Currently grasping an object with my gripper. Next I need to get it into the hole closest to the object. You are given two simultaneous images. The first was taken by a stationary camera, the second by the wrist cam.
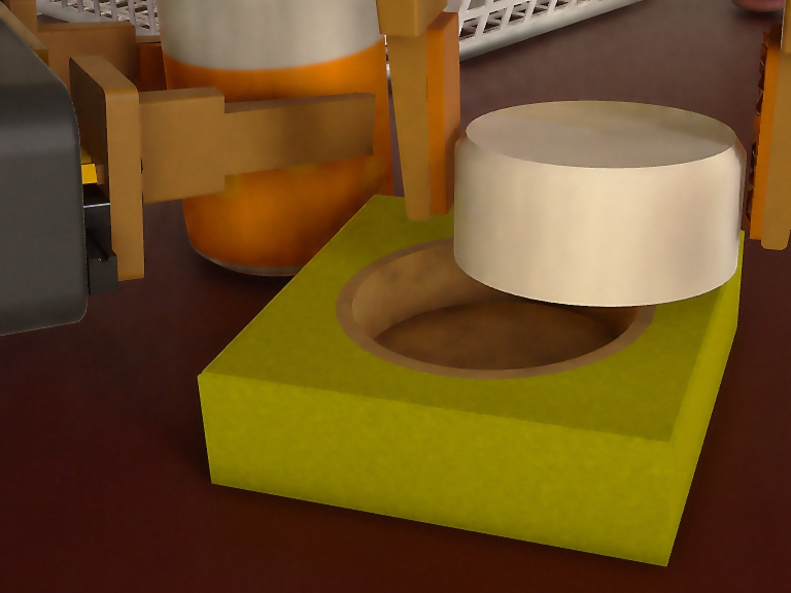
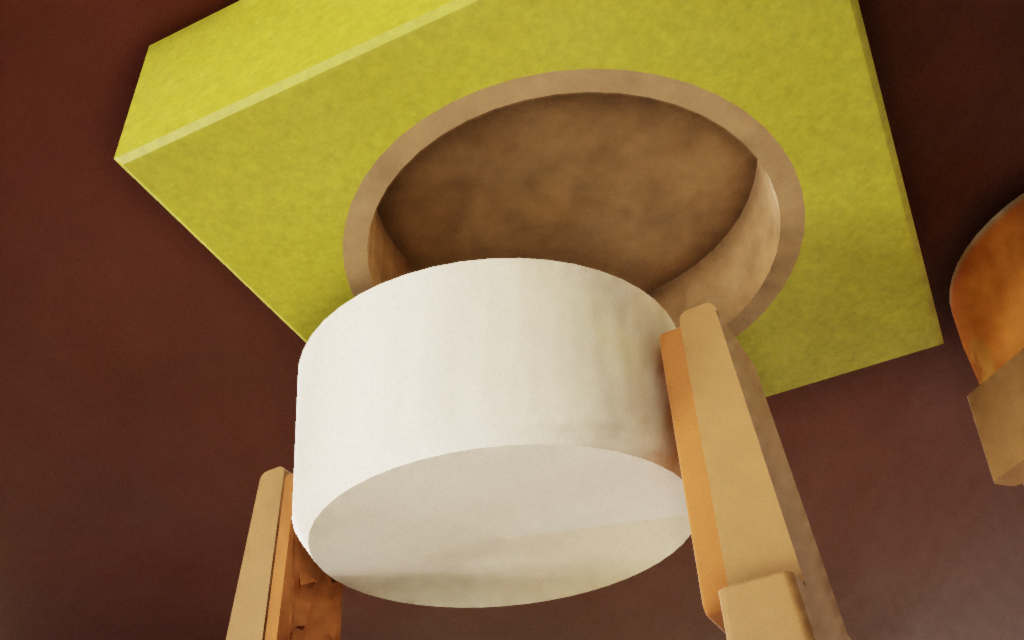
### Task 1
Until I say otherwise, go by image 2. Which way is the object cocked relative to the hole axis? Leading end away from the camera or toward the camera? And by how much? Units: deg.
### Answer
5° toward
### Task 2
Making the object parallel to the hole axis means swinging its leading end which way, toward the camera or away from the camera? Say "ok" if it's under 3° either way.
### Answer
Away
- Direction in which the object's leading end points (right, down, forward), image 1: [0.01, 0.93, 0.37]
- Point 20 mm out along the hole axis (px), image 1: (492, 198)
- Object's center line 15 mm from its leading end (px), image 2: (500, 477)
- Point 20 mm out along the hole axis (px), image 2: (588, 384)
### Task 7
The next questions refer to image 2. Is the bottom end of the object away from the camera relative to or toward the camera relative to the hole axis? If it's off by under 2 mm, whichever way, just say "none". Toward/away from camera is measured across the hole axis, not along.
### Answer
Away
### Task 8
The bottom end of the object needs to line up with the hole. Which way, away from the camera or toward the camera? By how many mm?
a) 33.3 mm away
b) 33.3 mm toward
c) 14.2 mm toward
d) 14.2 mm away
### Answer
c
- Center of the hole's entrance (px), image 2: (573, 259)
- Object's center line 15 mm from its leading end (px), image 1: (597, 176)
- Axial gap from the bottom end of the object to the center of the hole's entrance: 7.0 mm
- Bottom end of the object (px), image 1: (593, 254)
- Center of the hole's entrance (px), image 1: (494, 298)
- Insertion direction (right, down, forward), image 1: [0.05, 0.89, 0.45]
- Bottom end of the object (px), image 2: (491, 377)
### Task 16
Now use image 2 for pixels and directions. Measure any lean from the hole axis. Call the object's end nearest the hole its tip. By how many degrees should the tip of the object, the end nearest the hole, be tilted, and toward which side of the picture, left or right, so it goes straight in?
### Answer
2° to the right
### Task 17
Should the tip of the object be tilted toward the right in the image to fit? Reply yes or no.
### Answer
yes
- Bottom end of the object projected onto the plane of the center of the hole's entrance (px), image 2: (489, 337)
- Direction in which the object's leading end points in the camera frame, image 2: [-0.09, -0.81, 0.57]
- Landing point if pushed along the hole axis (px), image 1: (592, 288)
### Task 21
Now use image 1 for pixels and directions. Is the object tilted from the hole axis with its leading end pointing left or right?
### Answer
Left
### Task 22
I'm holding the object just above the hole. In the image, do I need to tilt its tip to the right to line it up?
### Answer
Yes
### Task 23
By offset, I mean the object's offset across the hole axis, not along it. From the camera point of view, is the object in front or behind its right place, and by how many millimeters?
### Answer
Behind, 4.2 mm
